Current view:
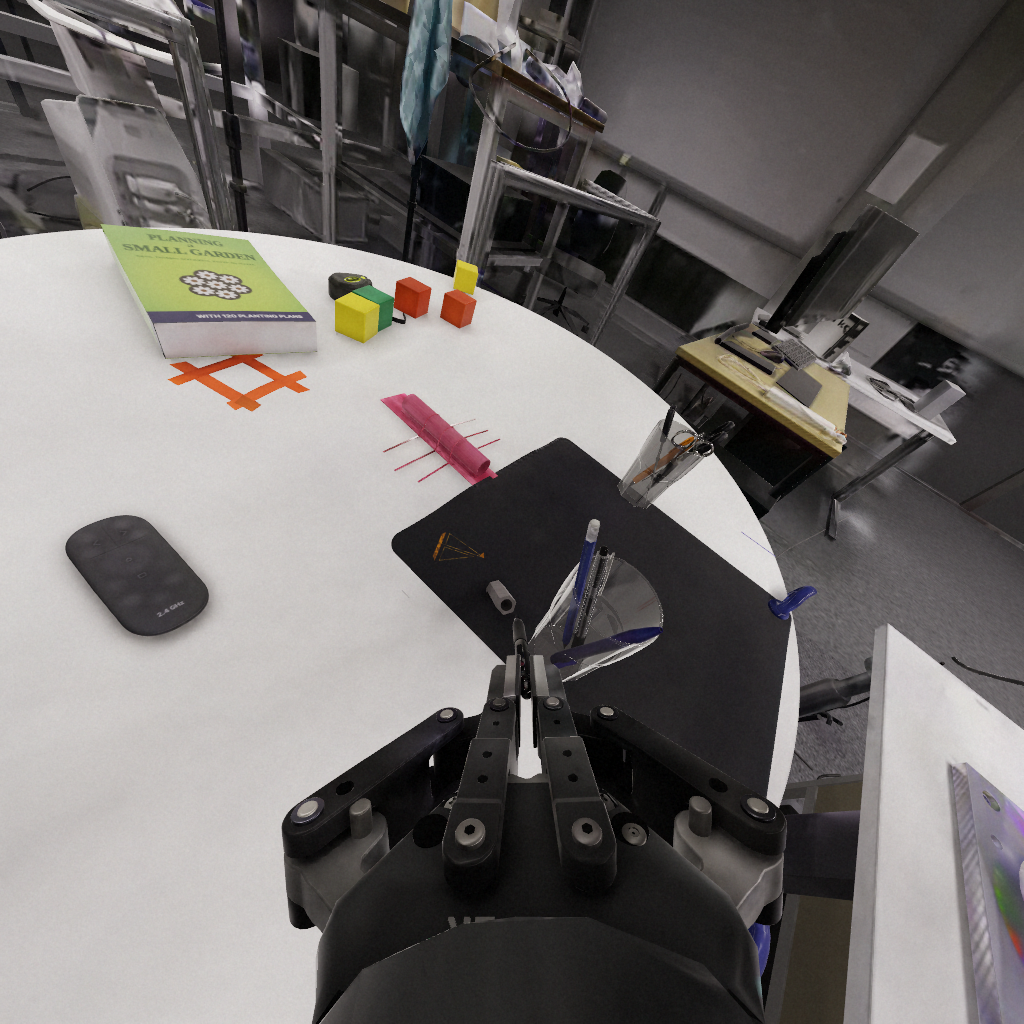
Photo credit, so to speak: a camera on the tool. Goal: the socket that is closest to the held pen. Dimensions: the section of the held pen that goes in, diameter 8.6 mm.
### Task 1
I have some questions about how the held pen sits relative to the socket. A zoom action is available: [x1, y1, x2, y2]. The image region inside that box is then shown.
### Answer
[450, 550, 550, 650]
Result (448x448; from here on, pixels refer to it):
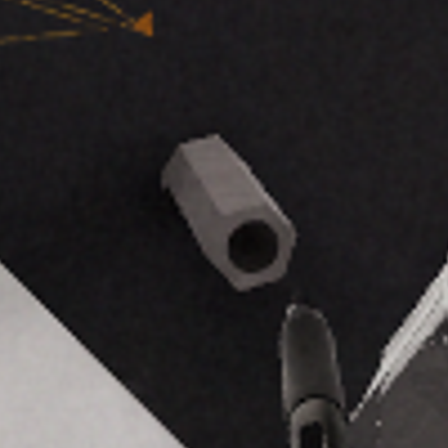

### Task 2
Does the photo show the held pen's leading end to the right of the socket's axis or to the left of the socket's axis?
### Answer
right

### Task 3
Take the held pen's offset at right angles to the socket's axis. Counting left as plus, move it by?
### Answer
3.8 mm

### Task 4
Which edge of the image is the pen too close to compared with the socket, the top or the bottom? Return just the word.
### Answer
bottom

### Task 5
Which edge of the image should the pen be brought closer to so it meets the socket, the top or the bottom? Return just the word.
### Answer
top

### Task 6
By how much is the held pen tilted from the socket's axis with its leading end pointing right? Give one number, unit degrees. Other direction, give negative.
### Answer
11

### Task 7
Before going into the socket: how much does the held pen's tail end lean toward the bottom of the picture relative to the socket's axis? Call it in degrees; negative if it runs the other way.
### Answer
-3

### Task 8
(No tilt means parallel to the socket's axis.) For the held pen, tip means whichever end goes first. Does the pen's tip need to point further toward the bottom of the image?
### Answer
No
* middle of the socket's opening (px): (253, 246)
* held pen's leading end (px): (300, 294)
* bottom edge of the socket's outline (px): (253, 272)
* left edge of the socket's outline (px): (226, 248)
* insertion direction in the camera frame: [-0.21, -0.05, 0.98]
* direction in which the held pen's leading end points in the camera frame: [-0.02, 0.01, 1.00]
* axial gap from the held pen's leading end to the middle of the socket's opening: 25.7 mm
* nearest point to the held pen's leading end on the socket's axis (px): (280, 288)
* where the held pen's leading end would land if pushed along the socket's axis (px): (272, 252)
